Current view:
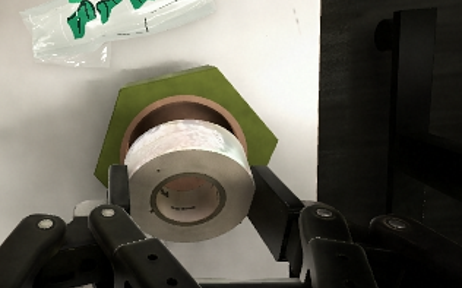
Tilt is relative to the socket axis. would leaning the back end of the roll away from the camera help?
no
